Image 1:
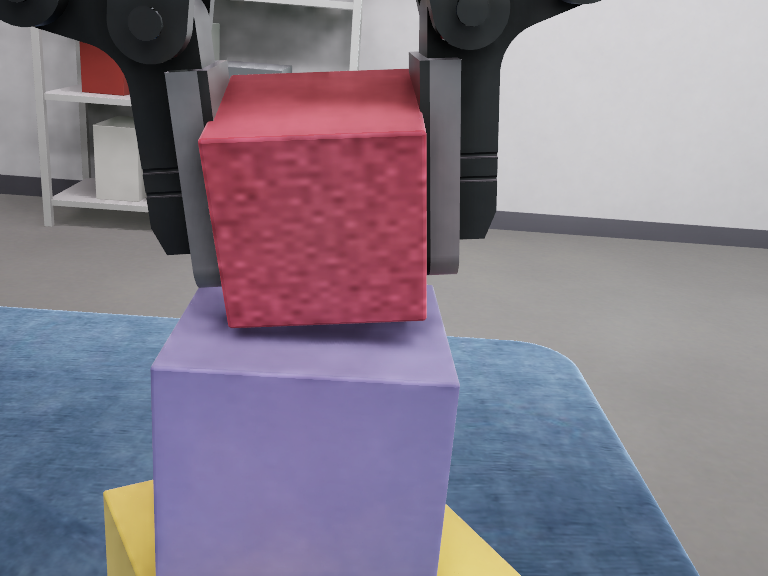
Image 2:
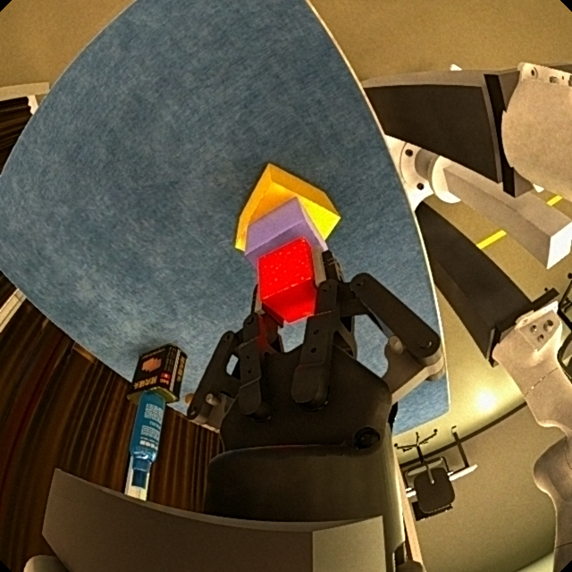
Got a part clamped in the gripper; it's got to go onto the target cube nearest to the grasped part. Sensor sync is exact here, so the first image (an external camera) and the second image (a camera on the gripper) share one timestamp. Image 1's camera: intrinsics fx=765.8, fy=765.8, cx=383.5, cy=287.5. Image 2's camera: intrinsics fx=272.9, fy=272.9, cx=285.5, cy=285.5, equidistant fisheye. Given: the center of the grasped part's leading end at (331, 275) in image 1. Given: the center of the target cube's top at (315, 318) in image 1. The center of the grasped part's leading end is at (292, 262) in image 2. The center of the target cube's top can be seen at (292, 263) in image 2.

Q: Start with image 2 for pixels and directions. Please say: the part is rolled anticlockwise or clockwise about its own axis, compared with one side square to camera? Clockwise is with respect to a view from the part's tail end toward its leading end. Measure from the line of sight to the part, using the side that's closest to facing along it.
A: Anticlockwise

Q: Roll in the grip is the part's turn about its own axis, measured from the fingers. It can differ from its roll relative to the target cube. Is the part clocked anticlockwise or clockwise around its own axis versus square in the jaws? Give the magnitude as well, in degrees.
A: Clockwise, 1.8°

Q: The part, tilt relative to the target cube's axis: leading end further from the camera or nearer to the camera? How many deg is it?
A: Nearer, 13.7°

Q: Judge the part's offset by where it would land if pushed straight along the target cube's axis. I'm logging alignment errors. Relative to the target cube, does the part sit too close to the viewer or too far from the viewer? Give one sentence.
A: It sits too close to the viewer.
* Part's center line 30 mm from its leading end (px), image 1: (319, 126)
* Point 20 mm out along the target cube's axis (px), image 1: (320, 216)
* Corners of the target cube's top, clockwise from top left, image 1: (207, 269), (434, 283), (462, 385), (147, 367)
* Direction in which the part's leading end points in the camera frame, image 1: [0.03, 0.85, 0.52]
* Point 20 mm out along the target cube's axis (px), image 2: (295, 279)
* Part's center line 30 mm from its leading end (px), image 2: (298, 297)
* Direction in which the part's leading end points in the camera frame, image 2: [-0.09, -0.78, 0.62]
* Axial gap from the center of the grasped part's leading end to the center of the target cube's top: 7.3 mm
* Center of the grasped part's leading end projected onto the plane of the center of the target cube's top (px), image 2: (291, 256)
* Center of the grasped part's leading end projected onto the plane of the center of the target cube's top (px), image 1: (329, 310)

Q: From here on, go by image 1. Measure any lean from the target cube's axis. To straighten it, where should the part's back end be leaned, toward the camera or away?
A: It should be leaned away from the camera.

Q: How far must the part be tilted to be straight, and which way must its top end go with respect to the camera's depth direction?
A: 12.1 degrees, top end away from the camera
